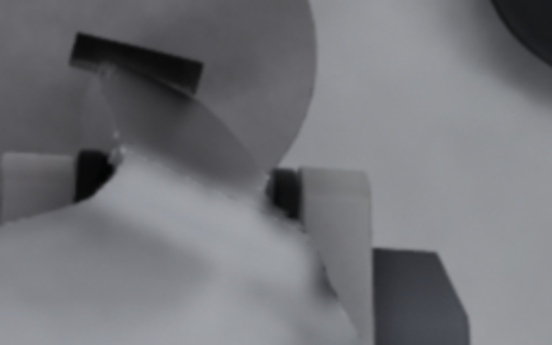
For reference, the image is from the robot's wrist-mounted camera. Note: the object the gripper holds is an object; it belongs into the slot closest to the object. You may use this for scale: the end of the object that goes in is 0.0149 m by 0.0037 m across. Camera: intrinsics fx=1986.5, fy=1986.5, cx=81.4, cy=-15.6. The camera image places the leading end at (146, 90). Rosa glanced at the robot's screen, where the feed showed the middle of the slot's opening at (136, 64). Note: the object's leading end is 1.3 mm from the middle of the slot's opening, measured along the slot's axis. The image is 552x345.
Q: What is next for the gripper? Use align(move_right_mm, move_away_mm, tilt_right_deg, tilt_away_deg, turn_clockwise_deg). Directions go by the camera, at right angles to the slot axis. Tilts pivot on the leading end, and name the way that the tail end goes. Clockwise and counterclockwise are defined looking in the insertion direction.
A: align(-0.1, -3.0, 0, 14, -10)
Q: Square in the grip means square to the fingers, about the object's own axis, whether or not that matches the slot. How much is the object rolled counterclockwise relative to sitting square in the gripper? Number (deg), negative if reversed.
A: -21
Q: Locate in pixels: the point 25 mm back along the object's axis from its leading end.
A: (152, 106)
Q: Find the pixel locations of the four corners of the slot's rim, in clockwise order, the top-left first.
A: (77, 31), (204, 62), (194, 97), (67, 66)
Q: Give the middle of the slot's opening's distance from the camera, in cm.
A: 23.5 cm
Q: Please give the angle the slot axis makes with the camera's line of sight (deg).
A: 17
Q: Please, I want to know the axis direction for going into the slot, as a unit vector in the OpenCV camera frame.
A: [-0.07, -0.24, 0.97]
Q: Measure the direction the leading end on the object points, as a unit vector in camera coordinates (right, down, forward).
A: [0.01, -0.01, 1.00]
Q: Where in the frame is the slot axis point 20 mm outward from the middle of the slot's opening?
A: (154, 116)
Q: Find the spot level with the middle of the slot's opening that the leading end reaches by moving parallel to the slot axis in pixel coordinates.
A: (145, 87)
